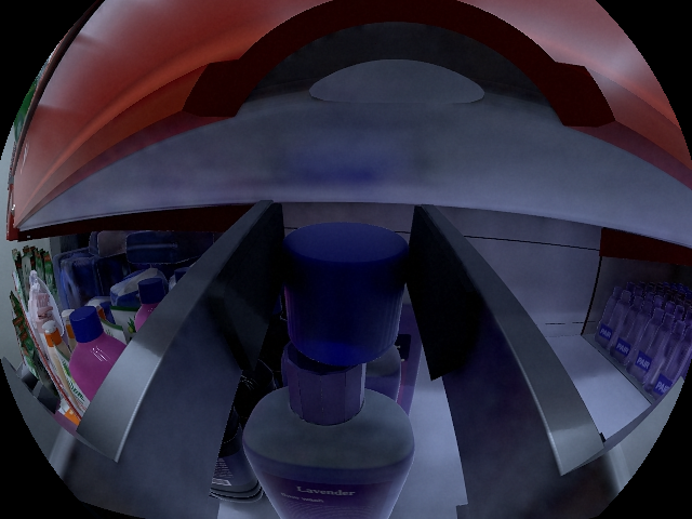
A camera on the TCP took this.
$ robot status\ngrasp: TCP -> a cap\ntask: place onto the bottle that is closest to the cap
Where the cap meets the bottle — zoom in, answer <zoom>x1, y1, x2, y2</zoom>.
<zoom>240, 210, 470, 440</zoom>
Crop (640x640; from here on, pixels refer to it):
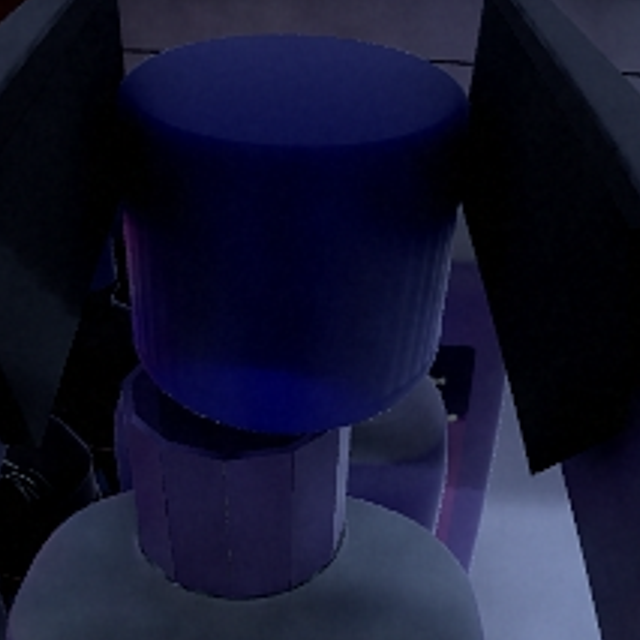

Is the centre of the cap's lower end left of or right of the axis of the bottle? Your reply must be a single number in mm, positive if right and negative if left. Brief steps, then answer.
Bottom at (286, 322), bottle at (234, 388)
Gap along the axis ≈ 13.4 mm
Pushed straight on, it lands at (285, 406)
Its miss has a component of 50.7 px right
Scale that way ≈ 7.16 px/mm
Offset = 50.7 / 7.16 = 7.1 mm
Answer: 7.1

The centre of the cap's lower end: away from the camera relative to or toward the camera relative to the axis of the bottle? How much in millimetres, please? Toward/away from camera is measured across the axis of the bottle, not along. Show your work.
Bottom at (286, 322), bottle at (234, 388)
Gap along the axis ≈ 13.4 mm
Pushed straight on, it lands at (285, 406)
Its miss has a component of 18.6 px toward the camera
Scale that way ≈ 3.92 px/mm
Offset = 18.6 / 3.92 = 4.7 mm
Answer: Toward, 4.7 mm

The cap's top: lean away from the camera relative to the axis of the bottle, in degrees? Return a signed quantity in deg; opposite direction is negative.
-11
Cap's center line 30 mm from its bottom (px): (292, 102)
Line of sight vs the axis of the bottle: 57 deg
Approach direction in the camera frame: [-0.01, 0.98, 0.22]
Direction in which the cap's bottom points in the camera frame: [-0.03, 0.92, 0.40]
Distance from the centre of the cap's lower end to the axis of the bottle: 8.5 mm
